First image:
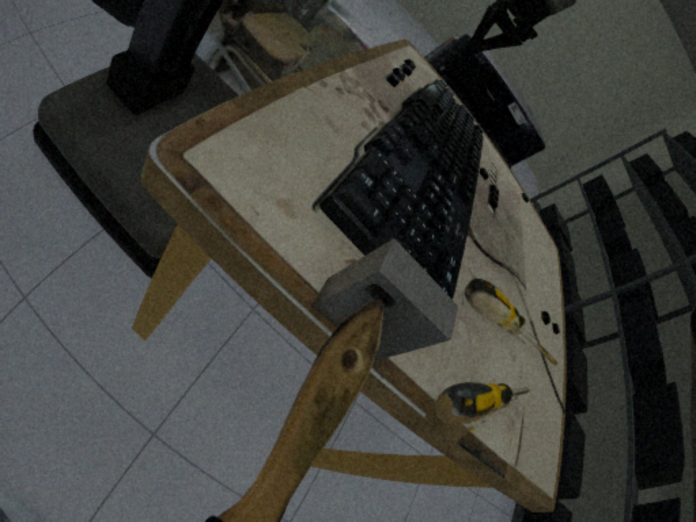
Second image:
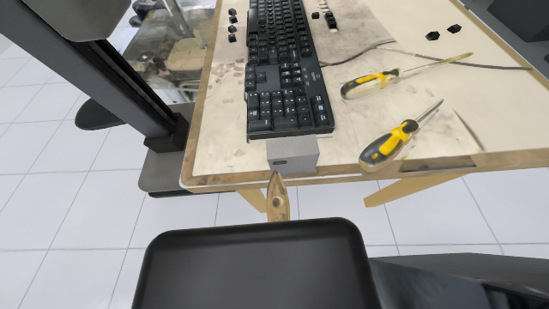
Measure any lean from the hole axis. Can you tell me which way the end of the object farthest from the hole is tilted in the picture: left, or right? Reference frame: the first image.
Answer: Left
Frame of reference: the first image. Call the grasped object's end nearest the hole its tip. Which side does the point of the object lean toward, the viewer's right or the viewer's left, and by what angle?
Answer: The viewer's right, 3°
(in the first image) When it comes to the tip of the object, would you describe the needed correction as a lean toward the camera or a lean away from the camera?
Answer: Away
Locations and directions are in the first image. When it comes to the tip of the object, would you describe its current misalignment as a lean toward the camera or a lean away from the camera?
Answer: Toward
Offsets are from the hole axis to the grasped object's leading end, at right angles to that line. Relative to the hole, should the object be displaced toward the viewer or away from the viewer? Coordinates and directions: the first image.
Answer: Away from the viewer
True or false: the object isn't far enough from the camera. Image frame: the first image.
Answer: True
